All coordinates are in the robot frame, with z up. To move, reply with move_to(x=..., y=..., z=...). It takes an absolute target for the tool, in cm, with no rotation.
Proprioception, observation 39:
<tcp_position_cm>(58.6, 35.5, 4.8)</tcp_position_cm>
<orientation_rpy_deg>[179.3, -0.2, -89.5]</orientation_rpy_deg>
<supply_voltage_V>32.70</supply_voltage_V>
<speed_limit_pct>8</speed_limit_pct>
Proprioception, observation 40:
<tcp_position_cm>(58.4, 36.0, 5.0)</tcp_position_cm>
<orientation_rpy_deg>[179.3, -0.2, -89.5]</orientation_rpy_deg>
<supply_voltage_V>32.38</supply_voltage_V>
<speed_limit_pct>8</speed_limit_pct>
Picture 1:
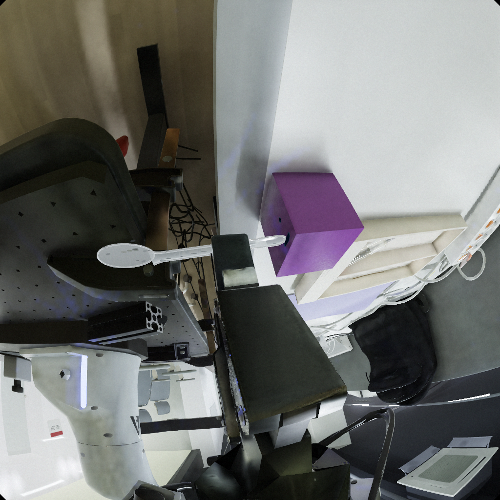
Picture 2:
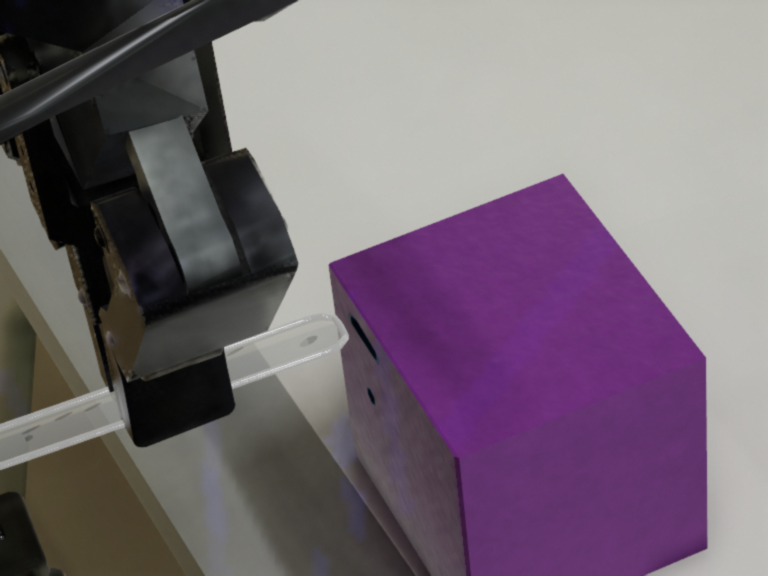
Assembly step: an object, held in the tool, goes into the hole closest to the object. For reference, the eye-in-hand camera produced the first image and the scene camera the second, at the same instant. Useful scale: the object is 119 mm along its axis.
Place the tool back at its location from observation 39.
move_to(x=58.6, y=35.5, z=4.8)
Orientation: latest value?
[179.3, -0.2, -89.5]
